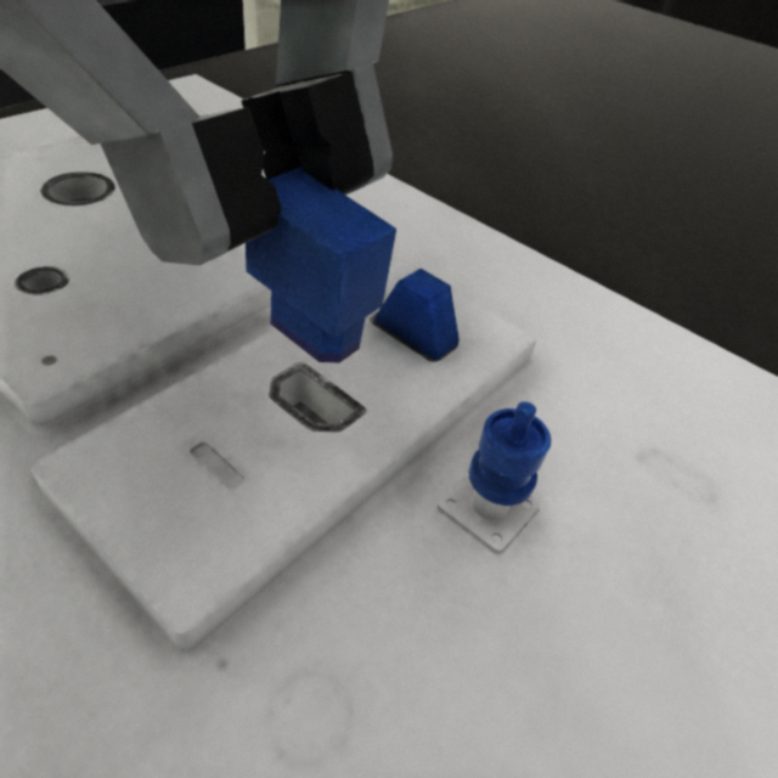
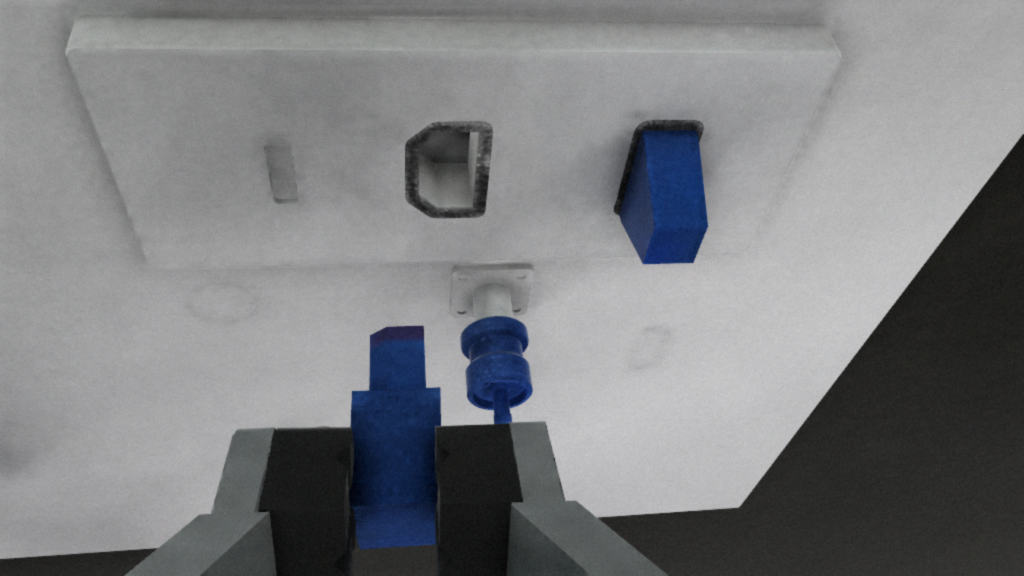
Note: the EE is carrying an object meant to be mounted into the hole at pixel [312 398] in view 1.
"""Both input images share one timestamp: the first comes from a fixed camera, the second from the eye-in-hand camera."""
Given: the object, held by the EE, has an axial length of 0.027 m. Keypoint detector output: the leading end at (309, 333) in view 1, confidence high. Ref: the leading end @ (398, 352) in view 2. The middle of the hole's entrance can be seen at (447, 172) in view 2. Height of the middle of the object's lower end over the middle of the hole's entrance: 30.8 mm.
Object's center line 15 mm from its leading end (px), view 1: (316, 269)
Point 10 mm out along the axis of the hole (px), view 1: (313, 368)
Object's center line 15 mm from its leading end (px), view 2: (400, 443)
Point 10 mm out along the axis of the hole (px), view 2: (451, 216)
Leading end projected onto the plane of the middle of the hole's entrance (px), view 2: (393, 205)
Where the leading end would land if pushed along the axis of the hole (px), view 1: (307, 439)
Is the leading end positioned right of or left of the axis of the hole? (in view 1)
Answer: Left
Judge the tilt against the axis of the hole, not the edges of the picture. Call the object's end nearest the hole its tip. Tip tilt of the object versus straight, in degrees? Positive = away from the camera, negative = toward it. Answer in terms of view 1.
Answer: +4°
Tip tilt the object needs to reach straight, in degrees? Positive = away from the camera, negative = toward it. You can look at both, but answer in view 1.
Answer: -4°
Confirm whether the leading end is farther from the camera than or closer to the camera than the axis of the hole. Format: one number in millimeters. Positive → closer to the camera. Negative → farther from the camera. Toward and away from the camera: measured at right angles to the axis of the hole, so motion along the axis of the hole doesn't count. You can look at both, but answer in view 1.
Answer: 12.3
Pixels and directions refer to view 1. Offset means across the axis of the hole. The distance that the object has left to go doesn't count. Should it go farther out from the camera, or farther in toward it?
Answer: Farther out from the camera, 12.3 mm.
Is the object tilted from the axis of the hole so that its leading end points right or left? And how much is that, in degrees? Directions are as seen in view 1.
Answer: 3 degrees left
